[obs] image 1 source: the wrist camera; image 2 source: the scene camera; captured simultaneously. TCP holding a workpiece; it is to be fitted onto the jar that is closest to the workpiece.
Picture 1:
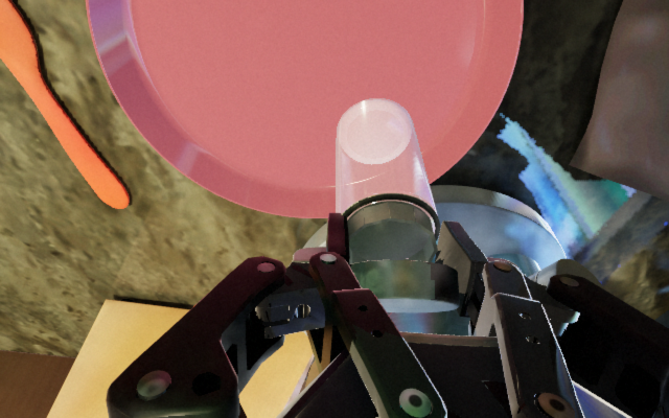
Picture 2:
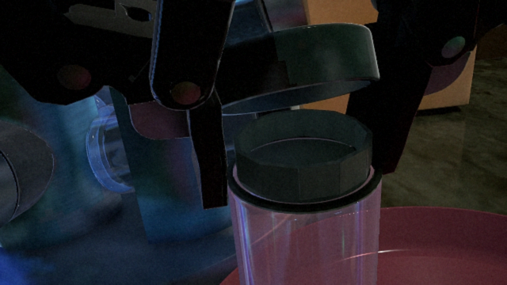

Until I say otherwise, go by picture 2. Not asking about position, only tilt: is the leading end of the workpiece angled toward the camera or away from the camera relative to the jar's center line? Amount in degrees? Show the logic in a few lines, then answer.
If it were straight, the workpiece would be seen about 70° from end-on
It's seen about 96° from end-on
Its back end leans 96 - 70 = 26° away from the camera, so its leading end points toward the camera
Answer: Toward, 26 degrees
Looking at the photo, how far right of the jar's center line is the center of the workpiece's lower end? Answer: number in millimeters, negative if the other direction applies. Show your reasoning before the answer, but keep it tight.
Leading end at [293, 99], jar at [301, 134]
Gap along the axis ≈ 10.7 mm
Pushed straight on, it lands at [295, 136]
Its miss has a component of 5.6 px left
Scale that way ≈ 3.73 px/mm
Offset = 5.6 / 3.73 = 1.5 mm
Answer: -1.5
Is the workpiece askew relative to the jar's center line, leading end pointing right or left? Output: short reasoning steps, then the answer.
Leading end at [293, 99]
10 mm back along its center line: [286, 61]
If it were straight, that would be at [291, 61]
The difference has a component of 5.4 px left
At about 3.97 px/mm, that's 5.4 / 3.97 = 1.4 mm
Its back end leans asin(1.4 / 10) = 8° that way, so its leading end points right
Answer: Right
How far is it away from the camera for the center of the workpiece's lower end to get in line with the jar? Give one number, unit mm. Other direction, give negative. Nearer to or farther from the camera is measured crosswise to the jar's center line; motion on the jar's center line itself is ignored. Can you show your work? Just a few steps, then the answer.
Picture 2: leading end at [293, 99], jar at [301, 134]
Picture 1: leading end at [397, 272], jar at [389, 252]
Let g be the gap along the axis, d the offset away from picture 2's camera, and s the offset to the right in picture 2
s ≈ -1.5 mm
In picture 2 it looks 9.1 mm out along the axis: 0.91 g + 0.42 d = 9.1
In picture 1 it looks 1.9 mm across the axis (right is positive): -0.53 d - 0.85 s = 1.9
Solving: g = 10.5 mm, d = -1.2 mm
Answer: 1.2
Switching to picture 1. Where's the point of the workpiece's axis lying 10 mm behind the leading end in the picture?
[397, 299]
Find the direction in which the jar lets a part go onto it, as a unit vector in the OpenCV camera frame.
[0.00, -0.68, 0.73]
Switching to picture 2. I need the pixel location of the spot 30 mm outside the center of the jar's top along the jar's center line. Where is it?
[296, 21]
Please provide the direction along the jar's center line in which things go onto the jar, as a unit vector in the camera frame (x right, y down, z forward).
[0.09, 0.90, 0.43]
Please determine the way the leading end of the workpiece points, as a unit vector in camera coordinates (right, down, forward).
[0.18, 0.98, -0.02]
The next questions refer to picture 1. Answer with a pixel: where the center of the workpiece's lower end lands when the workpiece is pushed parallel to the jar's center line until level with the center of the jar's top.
[394, 251]
